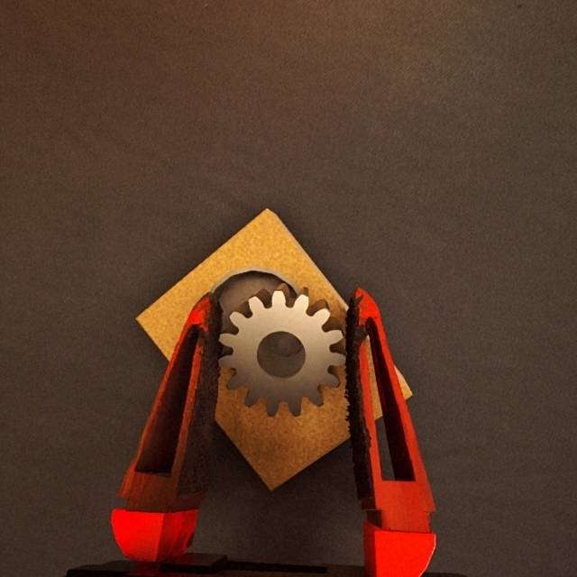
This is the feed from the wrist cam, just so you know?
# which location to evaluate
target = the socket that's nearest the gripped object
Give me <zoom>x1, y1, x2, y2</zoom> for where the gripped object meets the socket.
<zoom>170, 180, 430, 440</zoom>
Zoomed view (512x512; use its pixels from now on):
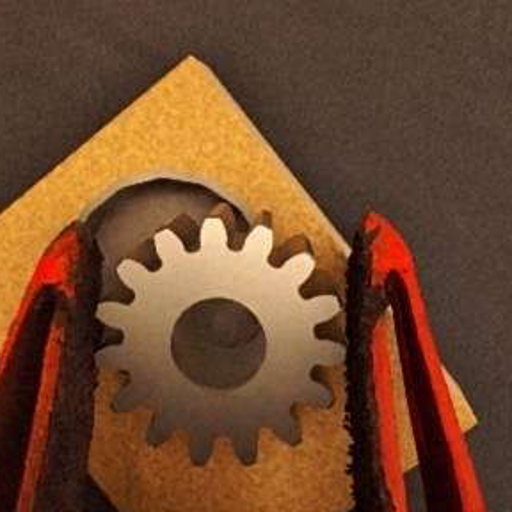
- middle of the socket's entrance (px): (167, 279)
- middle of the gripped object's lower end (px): (228, 310)
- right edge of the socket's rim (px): (268, 281)
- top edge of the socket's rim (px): (166, 177)
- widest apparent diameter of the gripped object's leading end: 214 px
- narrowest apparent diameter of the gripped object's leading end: 208 px
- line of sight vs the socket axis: 16°
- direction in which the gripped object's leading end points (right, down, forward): [0.06, -0.09, 0.99]
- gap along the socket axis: 10.9 mm
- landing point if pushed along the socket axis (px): (235, 298)
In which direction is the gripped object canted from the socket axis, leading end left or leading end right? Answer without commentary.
left
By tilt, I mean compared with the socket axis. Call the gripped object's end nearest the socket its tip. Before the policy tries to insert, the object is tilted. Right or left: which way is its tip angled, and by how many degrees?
Left, 4 degrees
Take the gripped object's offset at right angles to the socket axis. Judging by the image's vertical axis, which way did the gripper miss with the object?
Down
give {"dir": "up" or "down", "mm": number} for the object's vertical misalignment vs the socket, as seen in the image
{"dir": "down", "mm": 3.7}
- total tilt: 4°
